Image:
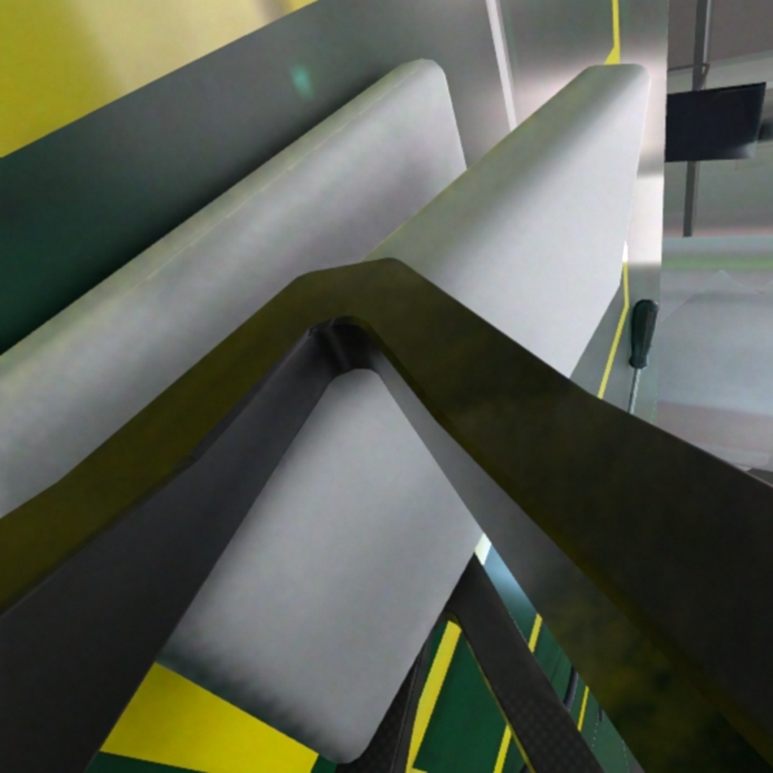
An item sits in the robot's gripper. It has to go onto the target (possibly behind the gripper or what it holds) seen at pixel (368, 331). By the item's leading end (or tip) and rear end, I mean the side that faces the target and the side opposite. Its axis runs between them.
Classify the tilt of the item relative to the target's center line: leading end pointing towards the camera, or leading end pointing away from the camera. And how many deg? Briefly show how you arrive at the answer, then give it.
Leading end at x=457, y=328
10 mm back along its center line: x=497, y=339
If it were straight, that would be at x=498, y=331
The difference has a component of 0.1 px away from the camera
At about 1.7 px/mm, that's 0.1 / 1.7 = 0.1 mm
Its rear end leans asin(0.1 / 10) = 1° that way, so its leading end points towards the camera
Final answer: Towards, 1°

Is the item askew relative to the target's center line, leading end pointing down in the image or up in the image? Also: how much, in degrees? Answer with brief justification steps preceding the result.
Leading end at x=457, y=328
10 mm back along its center line: x=497, y=339
If it were straight, that would be at x=498, y=331
The difference has a component of 8.1 px down in the image
At about 4.59 px/mm, that's 8.1 / 4.59 = 1.8 mm
Its rear end leans asin(1.8 / 10) = 10° that way, so its leading end points up in the image
Final answer: Up, 10°

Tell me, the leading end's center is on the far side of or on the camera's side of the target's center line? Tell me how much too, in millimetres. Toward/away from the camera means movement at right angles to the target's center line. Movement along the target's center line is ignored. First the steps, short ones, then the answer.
Leading end at x=457, y=328, target at x=368, y=331
Gap along the axis ≈ 22.8 mm
Pushed straight on, it lands at x=376, y=322
Its miss has a component of 8.0 px away from the camera
Scale that way ≈ 2.39 px/mm
Offset = 8.0 / 2.39 = 3.3 mm
Final answer: Far side, 3.3 mm

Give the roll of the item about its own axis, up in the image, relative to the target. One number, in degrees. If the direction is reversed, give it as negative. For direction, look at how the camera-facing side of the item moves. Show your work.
Across its leading end, its midline runs from x=438, y=186 to x=469, y=421
Matched to the target, that would run from x=433, y=190 to x=472, y=417
So it's rolled about 3° up in the image
Final answer: 3

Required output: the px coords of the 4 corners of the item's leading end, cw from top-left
x=31, y=527, x=580, y=67, x=566, y=277, x=281, y=701

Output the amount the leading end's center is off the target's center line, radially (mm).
4.1 mm
